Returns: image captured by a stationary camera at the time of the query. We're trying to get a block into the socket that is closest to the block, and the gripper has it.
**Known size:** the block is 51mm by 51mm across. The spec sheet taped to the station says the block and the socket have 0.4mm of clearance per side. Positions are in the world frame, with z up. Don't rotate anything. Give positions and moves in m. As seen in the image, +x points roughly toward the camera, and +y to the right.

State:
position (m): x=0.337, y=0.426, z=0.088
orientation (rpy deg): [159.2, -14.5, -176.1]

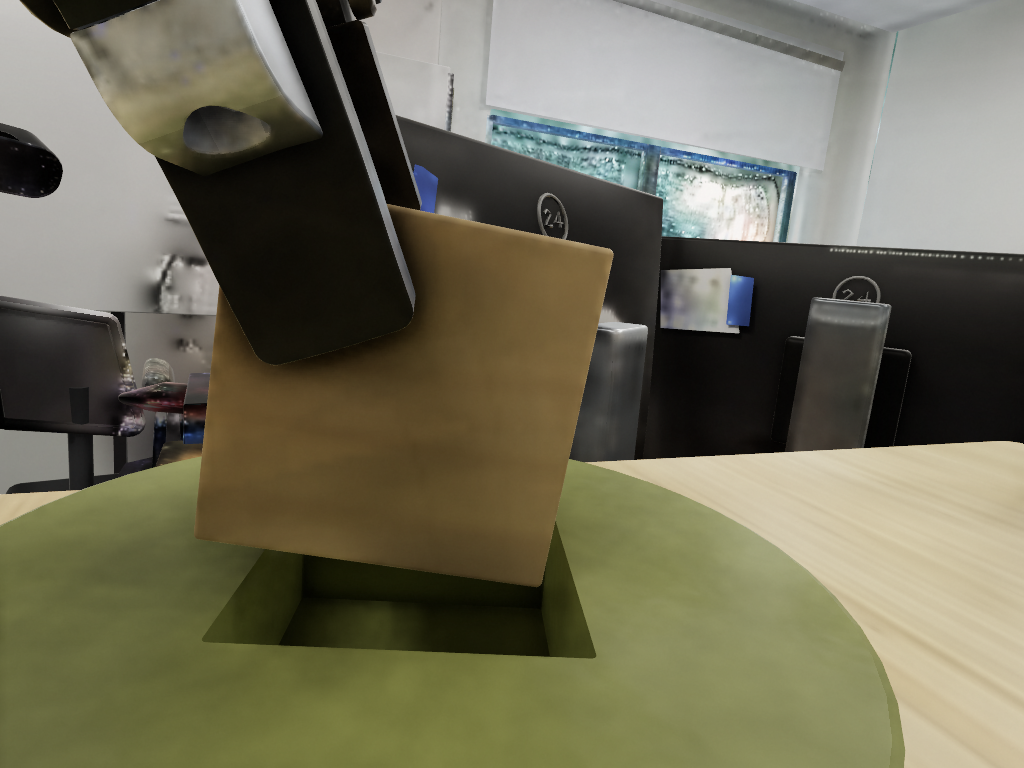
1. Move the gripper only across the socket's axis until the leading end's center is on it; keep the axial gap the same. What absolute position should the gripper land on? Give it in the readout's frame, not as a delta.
x=0.348, y=0.432, z=0.088
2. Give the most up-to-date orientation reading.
[159.2, -14.5, -176.1]
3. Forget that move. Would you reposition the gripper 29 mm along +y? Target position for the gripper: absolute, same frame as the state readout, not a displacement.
x=0.337, y=0.455, z=0.088
